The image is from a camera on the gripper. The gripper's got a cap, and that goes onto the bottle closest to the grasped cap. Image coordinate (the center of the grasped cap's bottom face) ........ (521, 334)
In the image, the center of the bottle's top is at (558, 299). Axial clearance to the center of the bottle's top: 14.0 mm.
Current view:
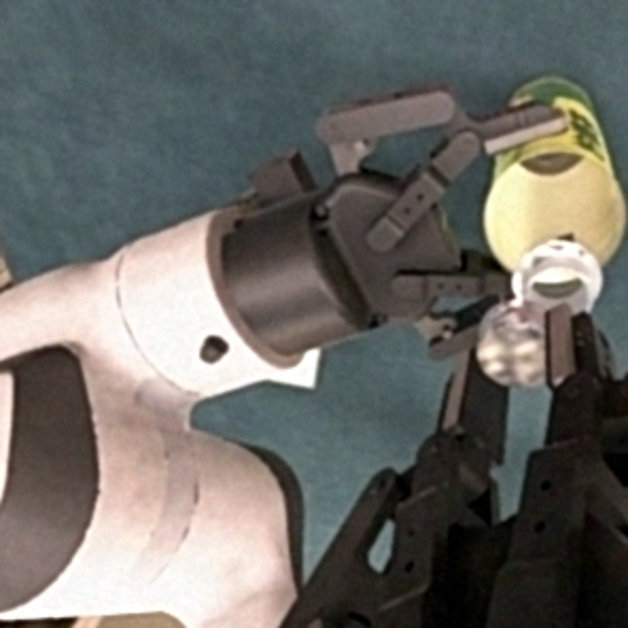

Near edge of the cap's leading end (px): (519, 299)
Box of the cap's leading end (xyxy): [480, 299, 563, 366]
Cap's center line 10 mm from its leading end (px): (519, 352)
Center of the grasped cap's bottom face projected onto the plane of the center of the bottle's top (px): (521, 311)
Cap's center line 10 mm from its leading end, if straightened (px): (520, 353)
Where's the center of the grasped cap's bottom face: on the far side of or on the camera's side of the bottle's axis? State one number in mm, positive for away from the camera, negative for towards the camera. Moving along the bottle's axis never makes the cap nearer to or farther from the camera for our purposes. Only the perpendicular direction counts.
4
